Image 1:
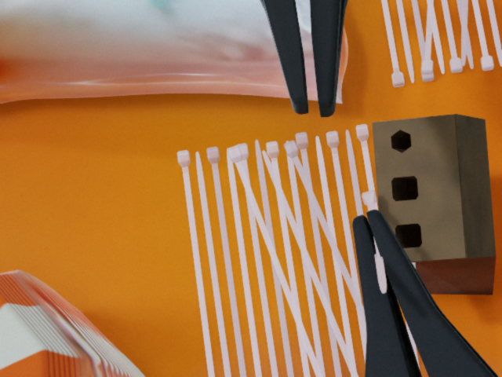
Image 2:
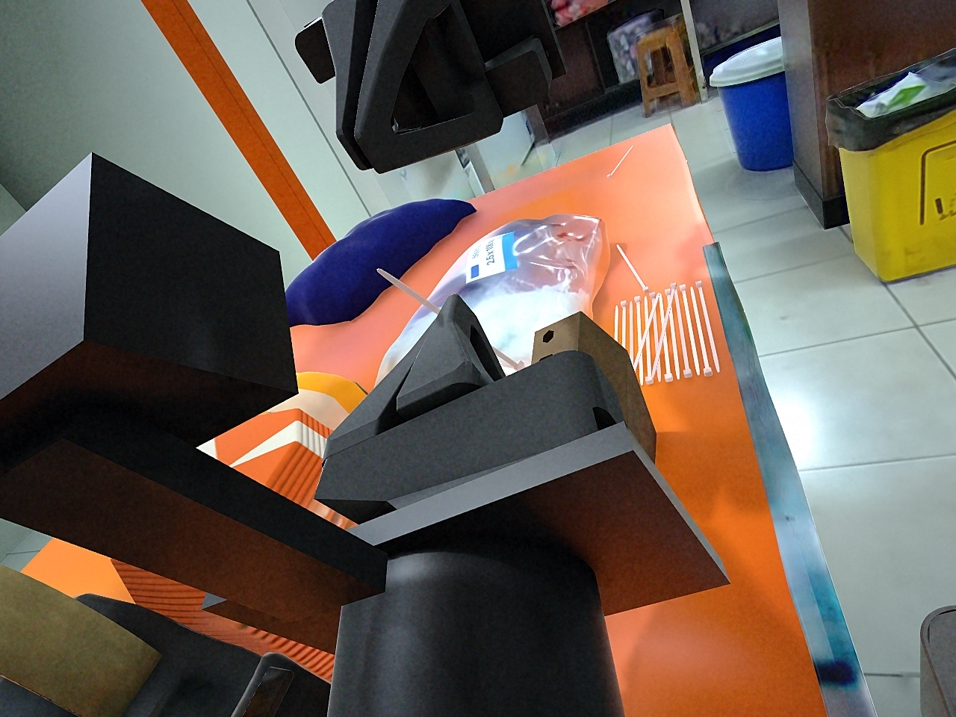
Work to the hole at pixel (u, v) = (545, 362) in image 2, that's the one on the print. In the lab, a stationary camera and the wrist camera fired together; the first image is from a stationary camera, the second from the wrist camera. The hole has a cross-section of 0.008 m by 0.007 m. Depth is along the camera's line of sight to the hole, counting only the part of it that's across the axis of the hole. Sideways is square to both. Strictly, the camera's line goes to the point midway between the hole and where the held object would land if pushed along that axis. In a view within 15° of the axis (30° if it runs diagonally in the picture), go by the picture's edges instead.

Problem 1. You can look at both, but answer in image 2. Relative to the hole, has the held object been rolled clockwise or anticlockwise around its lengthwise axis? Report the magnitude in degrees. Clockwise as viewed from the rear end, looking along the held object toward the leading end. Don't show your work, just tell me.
anticlockwise, 10°
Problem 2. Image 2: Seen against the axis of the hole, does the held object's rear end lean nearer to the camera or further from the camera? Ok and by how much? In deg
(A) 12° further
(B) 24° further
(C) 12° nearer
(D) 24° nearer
D
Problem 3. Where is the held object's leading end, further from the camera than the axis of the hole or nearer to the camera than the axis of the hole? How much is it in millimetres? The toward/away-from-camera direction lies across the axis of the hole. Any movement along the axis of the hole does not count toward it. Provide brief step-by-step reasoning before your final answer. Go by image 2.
Image 2: leading end at (521, 367), hole at (545, 362)
Image 1: leading end at (369, 195), hole at (404, 188)
Let g be the gap along the axis, d the offset away from image 2's camera, and s the offset downward in image 2
s ≈ 7.8 mm
In image 2 it looks 7.4 mm out along the axis: 0.8 g + 0.61 d - 0.01 s = 7.4
In image 1 it looks 2.7 mm across the axis (down is positive): -0.58 d + 0.81 s = 2.7
Solving: g = 4.6 mm, d = 6.2 mm
Answer: further, 6.2 mm
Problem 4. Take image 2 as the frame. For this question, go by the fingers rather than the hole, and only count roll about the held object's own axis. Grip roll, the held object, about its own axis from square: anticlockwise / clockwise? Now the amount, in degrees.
clockwise, 4°
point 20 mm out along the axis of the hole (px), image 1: (385, 187)
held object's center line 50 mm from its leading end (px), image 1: (375, 239)
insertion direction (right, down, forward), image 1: [0.36, 0.01, 0.93]
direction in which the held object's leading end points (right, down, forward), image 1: [0.02, -0.24, 0.97]
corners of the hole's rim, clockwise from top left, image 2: (539, 359), (553, 353), (552, 366), (537, 372)
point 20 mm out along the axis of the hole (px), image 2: (514, 339)
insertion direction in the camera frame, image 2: [0.71, 0.48, 0.51]
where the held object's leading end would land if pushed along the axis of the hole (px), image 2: (528, 372)
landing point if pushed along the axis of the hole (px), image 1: (373, 195)
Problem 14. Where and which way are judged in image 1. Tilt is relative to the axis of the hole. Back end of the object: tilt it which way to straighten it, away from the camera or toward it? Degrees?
Away from the camera, 20°
